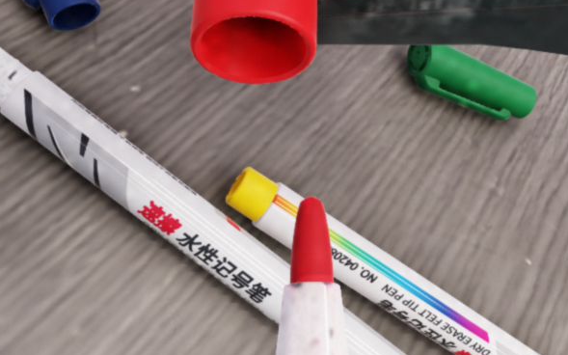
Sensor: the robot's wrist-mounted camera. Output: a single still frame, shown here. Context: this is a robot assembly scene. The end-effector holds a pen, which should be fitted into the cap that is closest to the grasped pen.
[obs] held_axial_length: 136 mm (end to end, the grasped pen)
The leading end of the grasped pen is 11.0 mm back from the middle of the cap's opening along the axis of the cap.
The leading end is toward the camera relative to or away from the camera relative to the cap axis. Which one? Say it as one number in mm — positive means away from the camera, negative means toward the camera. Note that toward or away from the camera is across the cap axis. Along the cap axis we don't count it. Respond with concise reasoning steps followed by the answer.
Leading end at [311, 197], cap at [253, 51]
Gap along the axis ≈ 11.0 mm
Pushed straight in, it lands at [311, 85]
Its miss has a component of 31.9 px away from the camera
Scale that way ≈ 6.3 px/mm
Offset = 31.9 / 6.3 = 5.1 mm
Final answer: +5.1

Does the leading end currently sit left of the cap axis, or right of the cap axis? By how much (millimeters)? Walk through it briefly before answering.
Leading end at [311, 197], cap at [253, 51]
Gap along the axis ≈ 11.0 mm
Pushed straight in, it lands at [311, 85]
Its miss has a component of 58.7 px right
Scale that way ≈ 11.31 px/mm
Offset = 58.7 / 11.31 = 5.2 mm
Final answer: 5.2 mm right

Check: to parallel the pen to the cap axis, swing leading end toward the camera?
no

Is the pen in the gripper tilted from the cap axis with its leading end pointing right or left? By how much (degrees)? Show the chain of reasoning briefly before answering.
Leading end at [311, 197]
10 mm back along its center line: [312, 324]
If it were straight, that would be at [311, 320]
The difference has a component of 2.2 px right
At about 13.08 px/mm, that's 2.2 / 13.08 = 0.2 mm
Its rear end leans asin(0.2 / 10) = 1° that way, so its leading end points left
Final answer: 1° left

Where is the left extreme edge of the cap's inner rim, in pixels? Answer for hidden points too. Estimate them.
[199, 50]

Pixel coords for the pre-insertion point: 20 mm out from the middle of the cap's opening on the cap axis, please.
[240, 285]

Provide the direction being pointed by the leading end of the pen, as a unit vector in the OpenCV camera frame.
[-0.02, -0.92, 0.40]

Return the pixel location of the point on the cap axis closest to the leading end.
[246, 169]
